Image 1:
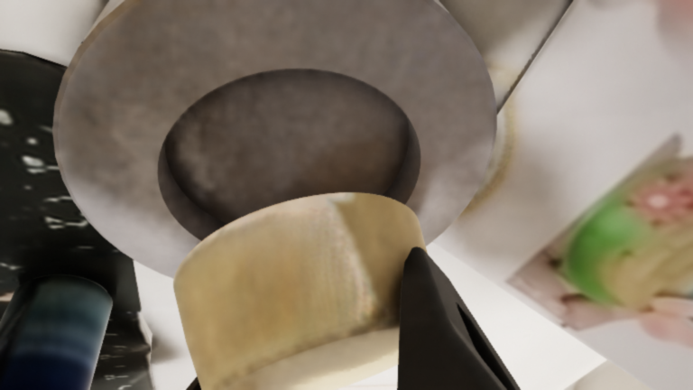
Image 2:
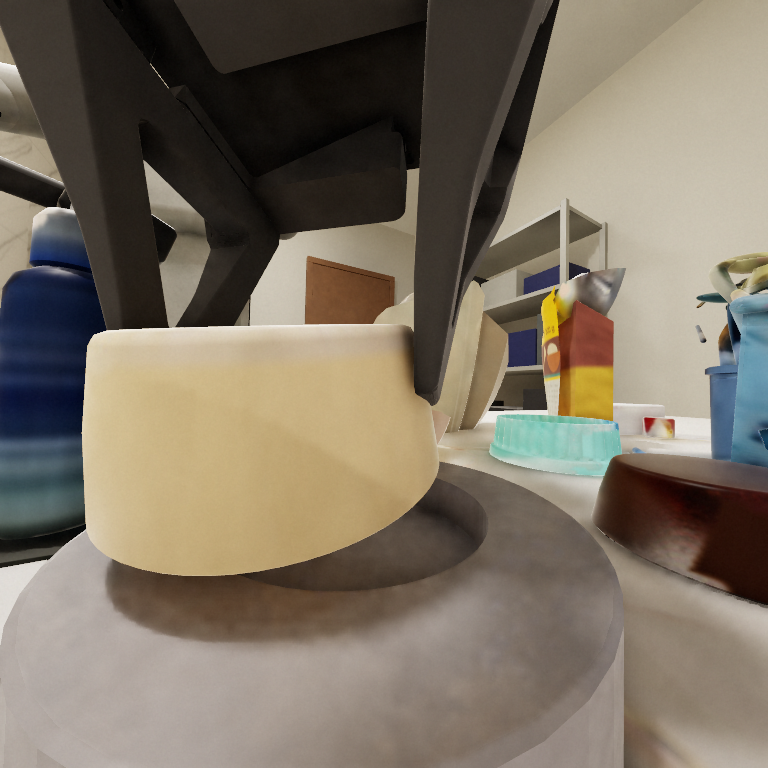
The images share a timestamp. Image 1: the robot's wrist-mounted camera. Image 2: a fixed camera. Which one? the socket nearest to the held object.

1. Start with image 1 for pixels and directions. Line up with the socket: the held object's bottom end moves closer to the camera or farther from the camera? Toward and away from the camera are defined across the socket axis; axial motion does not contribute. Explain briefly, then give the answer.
Image 1: leading end at x=304, y=264, socket at x=296, y=185
Image 2: leading end at x=291, y=455, socket at x=350, y=500
Let g be the gap along the axis, d the offset away from image 1's camera, and s the offset to the right in image 1
s ≈ -0.2 mm
In image 1 it looks 21.5 mm out along the axis: 0.69 g + 0.72 d = 21.5
In image 2 it looks 9.7 mm out along the axis: 0.93 g - 0.21 d - 0.3 s = 9.7
Solving: g = 14.1 mm, d = 16.4 mm
Answer: closer
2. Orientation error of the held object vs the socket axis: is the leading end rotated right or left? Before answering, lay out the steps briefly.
Leading end at x=304, y=264
20 mm back along its center line: x=322, y=337
If it were straight, that would be at x=311, y=334
The difference has a component of 10.7 px right
At about 4.2 px/mm, that's 10.7 / 4.2 = 2.5 mm
Its rear end leans asin(2.5 / 20) = 7° that way, so its leading end points left
Answer: left
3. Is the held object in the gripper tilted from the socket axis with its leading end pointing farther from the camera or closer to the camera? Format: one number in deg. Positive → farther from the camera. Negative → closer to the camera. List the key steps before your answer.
Leading end at x=304, y=264
20 mm back along its center line: x=322, y=337
If it were straight, that would be at x=311, y=334
The difference has a component of 6.7 px farther from the camera
At about 1.92 px/mm, that's 6.7 / 1.92 = 3.5 mm
Its rear end leans asin(3.5 / 20) = 10° that way, so its leading end points closer to the camera
Answer: -10
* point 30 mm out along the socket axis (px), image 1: x=307, y=281
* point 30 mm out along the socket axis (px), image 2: x=353, y=386
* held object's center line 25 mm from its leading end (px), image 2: x=281, y=343
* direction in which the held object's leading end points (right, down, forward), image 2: [0.03, 0.98, 0.19]
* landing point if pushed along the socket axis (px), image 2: x=289, y=517
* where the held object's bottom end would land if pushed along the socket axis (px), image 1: x=299, y=225
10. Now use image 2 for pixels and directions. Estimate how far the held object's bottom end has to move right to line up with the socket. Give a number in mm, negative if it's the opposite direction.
14.4
